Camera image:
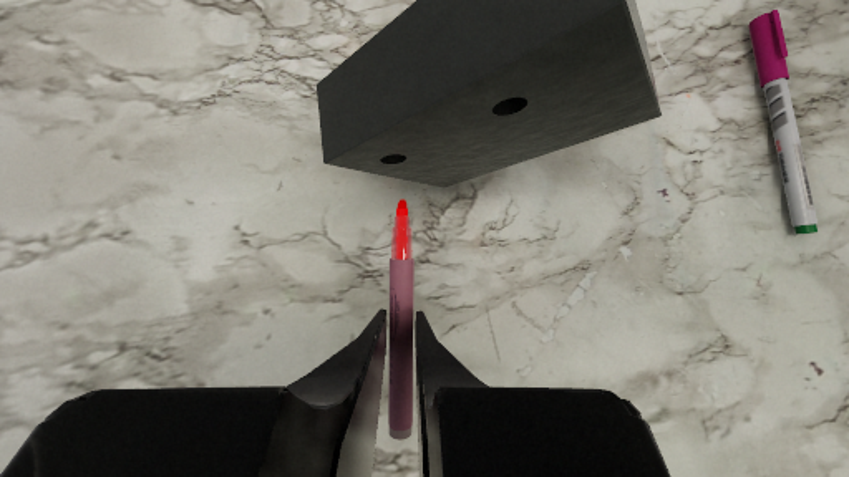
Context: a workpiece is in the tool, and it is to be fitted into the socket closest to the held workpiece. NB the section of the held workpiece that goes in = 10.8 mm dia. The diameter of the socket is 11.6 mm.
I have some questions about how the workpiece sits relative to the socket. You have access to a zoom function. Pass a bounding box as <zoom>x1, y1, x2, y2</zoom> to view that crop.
<zoom>310, 130, 480, 300</zoom>
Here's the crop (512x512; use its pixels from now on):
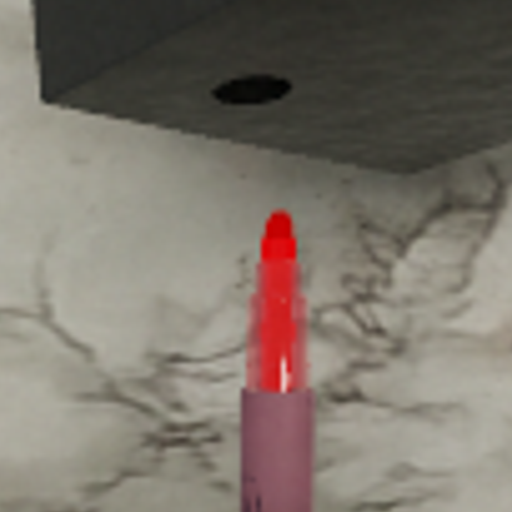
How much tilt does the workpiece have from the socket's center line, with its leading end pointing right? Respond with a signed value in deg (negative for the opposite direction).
7
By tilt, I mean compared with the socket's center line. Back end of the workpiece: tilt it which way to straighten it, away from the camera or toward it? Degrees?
Toward the camera, 9°
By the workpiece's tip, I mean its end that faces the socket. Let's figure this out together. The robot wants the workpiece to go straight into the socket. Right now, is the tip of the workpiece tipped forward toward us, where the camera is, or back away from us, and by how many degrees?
Forward toward us, 9 degrees.
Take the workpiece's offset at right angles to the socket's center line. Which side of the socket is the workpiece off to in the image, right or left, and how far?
Right, 2 mm
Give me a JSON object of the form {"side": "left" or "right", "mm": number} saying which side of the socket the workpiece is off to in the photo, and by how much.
{"side": "right", "mm": 2}
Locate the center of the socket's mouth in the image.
(252, 90)
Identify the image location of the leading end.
(279, 209)
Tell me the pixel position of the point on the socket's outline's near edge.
(250, 76)
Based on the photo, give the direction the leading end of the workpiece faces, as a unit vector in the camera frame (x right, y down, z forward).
[0.01, -1.00, -0.04]
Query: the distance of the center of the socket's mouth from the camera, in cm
14.9 cm
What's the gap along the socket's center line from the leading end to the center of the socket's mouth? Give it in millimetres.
18 mm
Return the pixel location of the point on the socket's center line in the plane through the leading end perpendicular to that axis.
(266, 210)
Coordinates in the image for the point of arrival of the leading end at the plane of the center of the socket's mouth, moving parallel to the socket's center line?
(264, 90)
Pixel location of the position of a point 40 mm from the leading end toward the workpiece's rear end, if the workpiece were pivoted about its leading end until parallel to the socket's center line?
(312, 486)
